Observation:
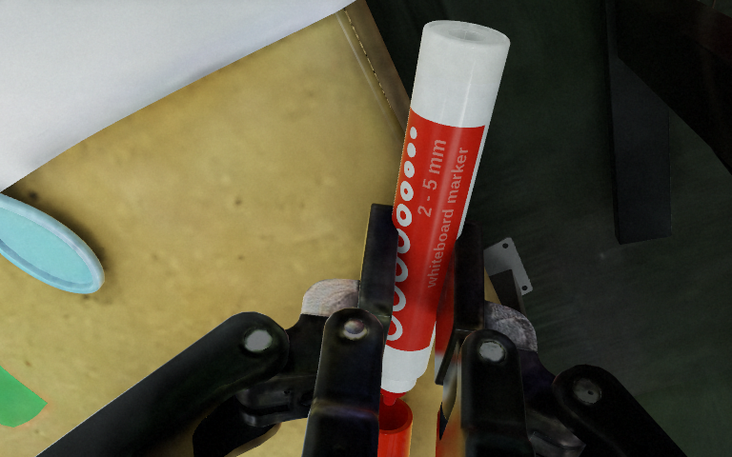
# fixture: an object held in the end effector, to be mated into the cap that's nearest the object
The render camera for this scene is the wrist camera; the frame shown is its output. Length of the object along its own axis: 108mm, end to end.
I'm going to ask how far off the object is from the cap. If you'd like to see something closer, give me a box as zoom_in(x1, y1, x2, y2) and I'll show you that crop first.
zoom_in(290, 277, 470, 457)
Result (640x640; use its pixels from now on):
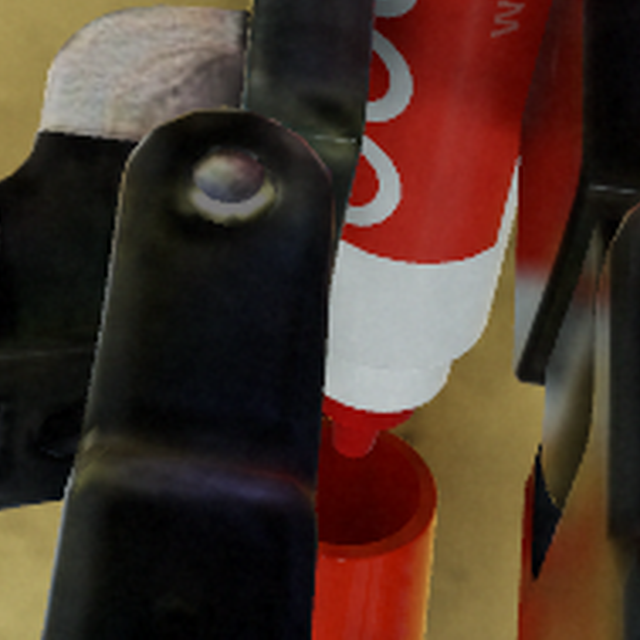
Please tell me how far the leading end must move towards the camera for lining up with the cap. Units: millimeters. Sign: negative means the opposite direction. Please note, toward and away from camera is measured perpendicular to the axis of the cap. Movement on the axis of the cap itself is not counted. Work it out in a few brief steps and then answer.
Leading end at (352, 443), cap at (340, 484)
Gap along the axis ≈ 6.9 mm
Pushed straight in, it lands at (344, 505)
Its miss has a component of 19.3 px nearer to the camera
Scale that way ≈ 8.67 px/mm
Offset = 19.3 / 8.67 = 2.2 mm
So: -2.2
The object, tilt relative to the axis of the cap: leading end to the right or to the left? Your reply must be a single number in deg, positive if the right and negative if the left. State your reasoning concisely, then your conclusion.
Leading end at (352, 443)
30 mm back along its center line: (412, 159)
If it were straight, that would be at (387, 148)
The difference has a component of 25.6 px to the right
At about 13.25 px/mm, that's 25.6 / 13.25 = 1.9 mm
Its tail end leans asin(1.9 / 30) = 4° that way, so its leading end points to the left
So: -4
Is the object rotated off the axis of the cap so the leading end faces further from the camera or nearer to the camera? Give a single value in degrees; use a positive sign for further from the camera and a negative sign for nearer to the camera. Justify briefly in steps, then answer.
Leading end at (352, 443)
30 mm back along its center line: (412, 159)
If it were straight, that would be at (387, 148)
The difference has a component of 7.5 px nearer to the camera
At about 7.92 px/mm, that's 7.5 / 7.92 = 0.9 mm
Its tail end leans asin(0.9 / 30) = 2° that way, so its leading end points further from the camera
So: 2
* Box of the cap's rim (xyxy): [260, 427, 419, 545]
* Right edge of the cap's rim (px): (421, 496)
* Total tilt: 4°
